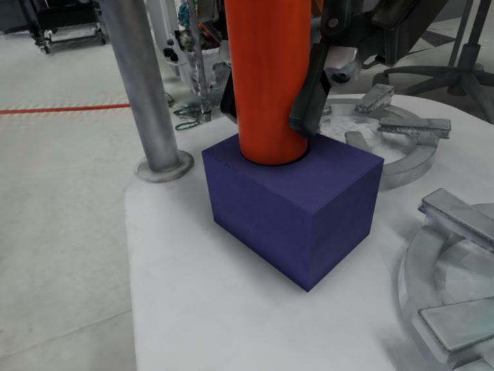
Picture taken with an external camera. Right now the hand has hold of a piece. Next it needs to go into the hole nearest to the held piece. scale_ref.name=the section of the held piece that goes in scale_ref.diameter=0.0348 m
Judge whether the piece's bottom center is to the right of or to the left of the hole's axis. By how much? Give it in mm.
0.9 mm left
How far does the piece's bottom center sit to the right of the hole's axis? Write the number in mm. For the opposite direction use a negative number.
-0.9
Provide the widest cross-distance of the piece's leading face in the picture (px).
66
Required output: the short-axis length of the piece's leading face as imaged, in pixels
34
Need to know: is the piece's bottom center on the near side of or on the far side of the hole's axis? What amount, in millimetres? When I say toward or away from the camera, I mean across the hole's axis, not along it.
2.5 mm to the near side
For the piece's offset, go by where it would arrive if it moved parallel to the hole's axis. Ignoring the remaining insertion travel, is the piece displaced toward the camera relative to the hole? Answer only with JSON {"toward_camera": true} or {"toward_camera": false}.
{"toward_camera": true}
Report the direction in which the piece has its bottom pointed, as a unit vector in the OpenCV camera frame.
[0.08, 0.79, 0.60]
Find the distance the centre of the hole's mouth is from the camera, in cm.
18.1 cm
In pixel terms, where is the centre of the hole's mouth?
(275, 146)
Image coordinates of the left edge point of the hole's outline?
(239, 148)
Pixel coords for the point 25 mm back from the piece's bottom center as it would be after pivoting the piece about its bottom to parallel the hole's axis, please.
(271, 102)
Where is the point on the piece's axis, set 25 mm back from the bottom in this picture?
(271, 102)
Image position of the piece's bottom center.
(273, 147)
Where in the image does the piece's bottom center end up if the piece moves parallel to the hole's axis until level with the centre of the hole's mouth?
(273, 149)
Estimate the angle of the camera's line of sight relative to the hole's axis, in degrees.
59
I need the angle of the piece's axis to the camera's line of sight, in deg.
59
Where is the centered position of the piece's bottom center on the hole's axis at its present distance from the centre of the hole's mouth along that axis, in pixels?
(275, 145)
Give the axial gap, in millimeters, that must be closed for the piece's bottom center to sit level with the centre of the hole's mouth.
0.9 mm
